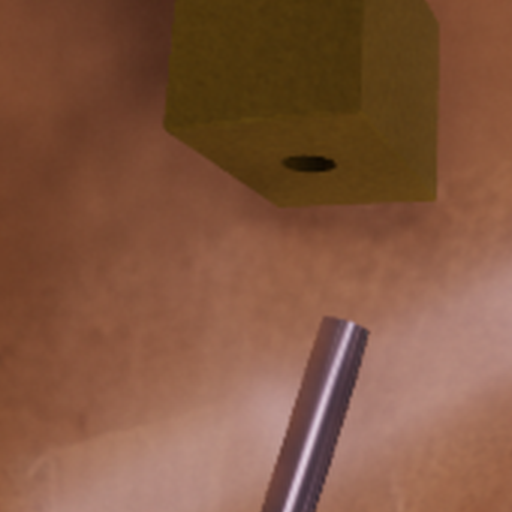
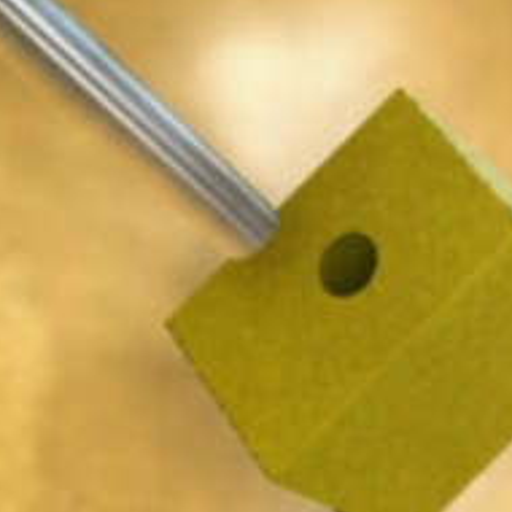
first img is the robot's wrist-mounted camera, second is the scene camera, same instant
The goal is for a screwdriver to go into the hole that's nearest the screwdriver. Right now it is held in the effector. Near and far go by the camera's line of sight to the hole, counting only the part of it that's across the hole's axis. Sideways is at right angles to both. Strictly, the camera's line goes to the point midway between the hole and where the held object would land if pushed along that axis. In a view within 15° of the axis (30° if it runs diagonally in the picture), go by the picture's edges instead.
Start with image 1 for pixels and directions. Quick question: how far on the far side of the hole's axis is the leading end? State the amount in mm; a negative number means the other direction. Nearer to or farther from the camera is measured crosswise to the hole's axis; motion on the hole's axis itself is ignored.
-1.5

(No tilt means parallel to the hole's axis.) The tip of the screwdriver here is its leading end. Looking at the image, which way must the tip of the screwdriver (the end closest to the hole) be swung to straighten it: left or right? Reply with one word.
left

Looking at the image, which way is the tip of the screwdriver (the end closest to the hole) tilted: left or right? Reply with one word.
right

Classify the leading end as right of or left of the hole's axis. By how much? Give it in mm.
right, 7.3 mm
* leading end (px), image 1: [346, 324]
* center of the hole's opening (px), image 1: [308, 164]
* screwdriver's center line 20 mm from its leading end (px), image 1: [308, 445]
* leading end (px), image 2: [251, 232]
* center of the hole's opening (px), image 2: [348, 264]
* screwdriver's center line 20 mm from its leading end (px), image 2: [140, 131]
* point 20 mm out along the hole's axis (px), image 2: [260, 207]
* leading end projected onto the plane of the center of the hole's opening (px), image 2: [369, 306]
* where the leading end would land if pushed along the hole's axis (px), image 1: [353, 163]

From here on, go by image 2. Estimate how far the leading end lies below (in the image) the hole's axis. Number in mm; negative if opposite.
3.0

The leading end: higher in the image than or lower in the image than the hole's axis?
lower
